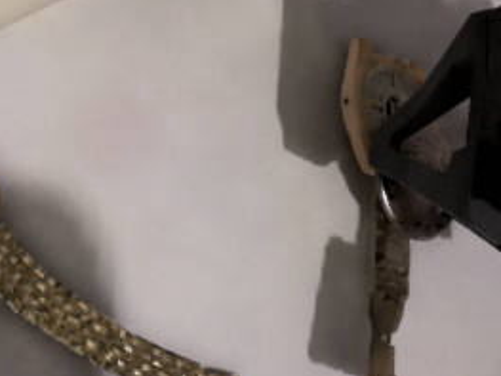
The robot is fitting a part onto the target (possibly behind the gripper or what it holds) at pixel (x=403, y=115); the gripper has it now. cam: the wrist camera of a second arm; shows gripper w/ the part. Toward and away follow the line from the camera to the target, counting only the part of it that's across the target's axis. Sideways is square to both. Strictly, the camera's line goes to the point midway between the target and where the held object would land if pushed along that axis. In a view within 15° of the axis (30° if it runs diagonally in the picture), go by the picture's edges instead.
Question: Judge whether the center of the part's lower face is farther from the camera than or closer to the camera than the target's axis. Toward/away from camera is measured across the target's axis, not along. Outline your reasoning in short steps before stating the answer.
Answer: Leading end at [418, 175], target at [403, 115]
Gap along the axis ≈ 9.9 mm
Pushed straight on, it lands at [402, 177]
Its miss has a component of 19.8 px closer to the camera
Scale that way ≈ 1.45 px/mm
Offset = 19.8 / 1.45 = 13.7 mm
Answer: closer
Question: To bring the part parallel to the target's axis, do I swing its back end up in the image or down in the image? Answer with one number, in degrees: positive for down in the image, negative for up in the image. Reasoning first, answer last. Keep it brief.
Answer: Leading end at [418, 175]
10 mm back along its center line: [435, 175]
If it were straight, that would be at [435, 172]
The difference has a component of 3.4 px down in the image
At about 2.66 px/mm, that's 3.4 / 2.66 = 1.3 mm
Its back end leans asin(1.3 / 10) = 7° that way, so its leading end points up in the image
Answer: -7
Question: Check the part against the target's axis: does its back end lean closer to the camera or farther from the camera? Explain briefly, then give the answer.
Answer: If it were straight, the part would be seen about 49° from end-on
It's seen about 46° from end-on
Its back end leans 49 - 46 = 3° closer to the camera, so its leading end points farther from the camera
Answer: closer
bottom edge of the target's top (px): [422, 175]
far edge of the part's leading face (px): [456, 165]
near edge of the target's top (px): [365, 123]
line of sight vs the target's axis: 49 degrees
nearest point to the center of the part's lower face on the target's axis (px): [419, 111]
